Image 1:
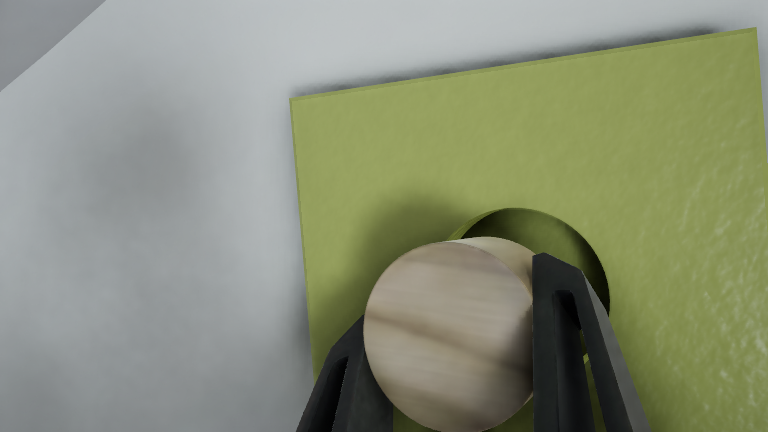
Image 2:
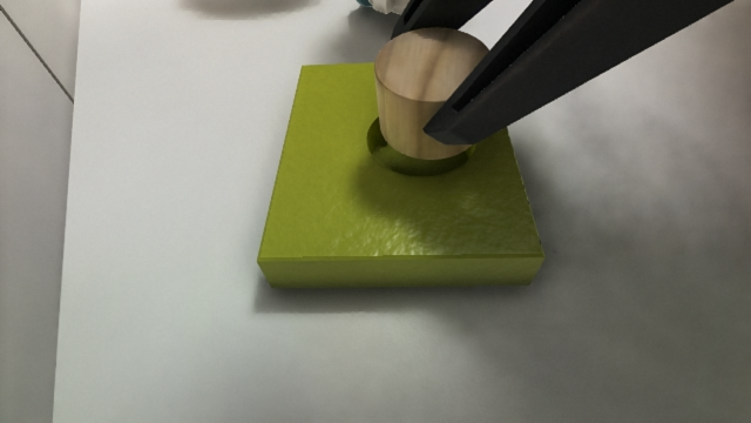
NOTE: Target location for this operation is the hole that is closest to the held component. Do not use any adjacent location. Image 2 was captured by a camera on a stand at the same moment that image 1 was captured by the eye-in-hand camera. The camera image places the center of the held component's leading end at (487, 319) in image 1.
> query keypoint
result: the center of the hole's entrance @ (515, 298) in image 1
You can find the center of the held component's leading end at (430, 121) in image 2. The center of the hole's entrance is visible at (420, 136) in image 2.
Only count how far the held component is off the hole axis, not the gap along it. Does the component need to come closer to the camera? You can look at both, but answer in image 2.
No.
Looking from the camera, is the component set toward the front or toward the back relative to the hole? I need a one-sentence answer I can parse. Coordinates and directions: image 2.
It is set toward the front.
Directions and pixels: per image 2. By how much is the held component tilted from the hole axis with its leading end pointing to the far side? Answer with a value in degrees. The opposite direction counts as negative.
5
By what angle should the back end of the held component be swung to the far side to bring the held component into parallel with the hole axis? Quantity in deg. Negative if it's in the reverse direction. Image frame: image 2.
5
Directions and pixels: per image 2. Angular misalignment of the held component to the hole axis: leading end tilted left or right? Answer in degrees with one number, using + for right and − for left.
1
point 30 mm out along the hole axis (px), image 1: (479, 326)
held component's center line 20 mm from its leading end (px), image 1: (451, 336)
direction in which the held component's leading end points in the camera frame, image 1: [0.43, -0.02, 0.90]
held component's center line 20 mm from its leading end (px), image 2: (432, 66)
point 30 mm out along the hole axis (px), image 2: (425, 53)
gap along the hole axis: 9 mm
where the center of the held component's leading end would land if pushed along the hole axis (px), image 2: (428, 144)
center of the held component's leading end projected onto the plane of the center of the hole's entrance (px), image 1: (498, 311)
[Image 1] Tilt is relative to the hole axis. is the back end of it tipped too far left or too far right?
left
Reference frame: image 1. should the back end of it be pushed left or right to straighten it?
right
